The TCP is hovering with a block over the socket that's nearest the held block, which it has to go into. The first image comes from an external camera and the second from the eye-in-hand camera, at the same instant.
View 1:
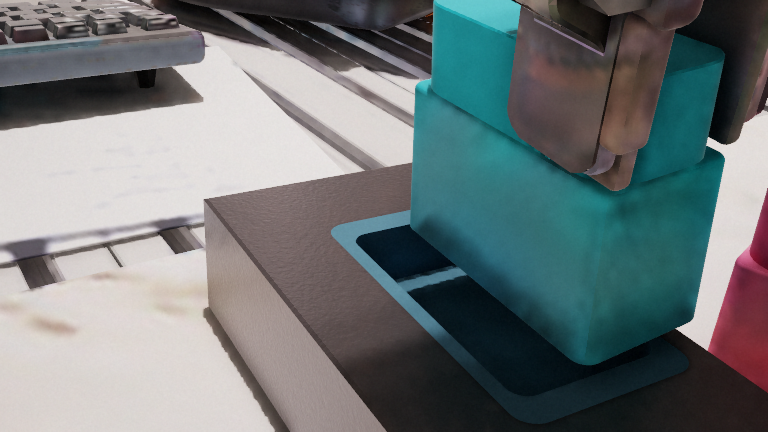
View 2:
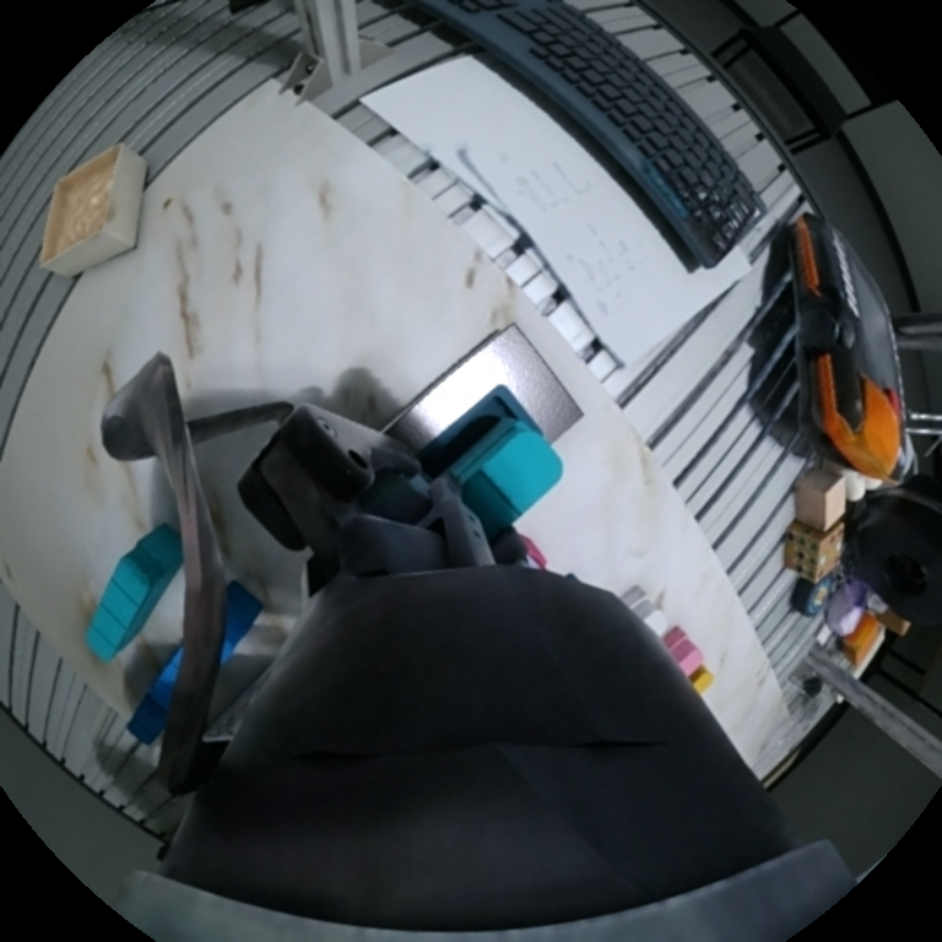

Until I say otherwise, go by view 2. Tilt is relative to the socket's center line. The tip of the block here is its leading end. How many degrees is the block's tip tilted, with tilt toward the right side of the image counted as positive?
3°
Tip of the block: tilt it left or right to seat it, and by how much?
Left by 3°
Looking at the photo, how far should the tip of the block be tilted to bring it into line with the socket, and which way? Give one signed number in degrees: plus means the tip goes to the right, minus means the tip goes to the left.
-3°
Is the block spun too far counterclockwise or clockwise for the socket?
Counterclockwise
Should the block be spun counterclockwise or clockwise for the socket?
Clockwise
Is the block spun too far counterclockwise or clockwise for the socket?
Counterclockwise
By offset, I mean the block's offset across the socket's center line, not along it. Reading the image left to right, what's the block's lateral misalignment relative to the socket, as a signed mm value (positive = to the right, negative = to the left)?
+6.1 mm
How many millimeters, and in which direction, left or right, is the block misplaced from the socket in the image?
6.1 mm, right
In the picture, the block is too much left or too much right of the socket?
Too much right
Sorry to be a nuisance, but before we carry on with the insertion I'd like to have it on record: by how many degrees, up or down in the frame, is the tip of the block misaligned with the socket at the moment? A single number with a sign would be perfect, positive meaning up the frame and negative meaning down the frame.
-3°
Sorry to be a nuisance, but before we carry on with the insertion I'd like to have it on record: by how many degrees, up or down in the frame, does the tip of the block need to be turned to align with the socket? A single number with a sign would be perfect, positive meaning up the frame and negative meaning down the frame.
+3°
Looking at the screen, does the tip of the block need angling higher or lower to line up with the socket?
Higher
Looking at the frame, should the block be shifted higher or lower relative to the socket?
Higher
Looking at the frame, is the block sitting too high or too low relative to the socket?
Too low
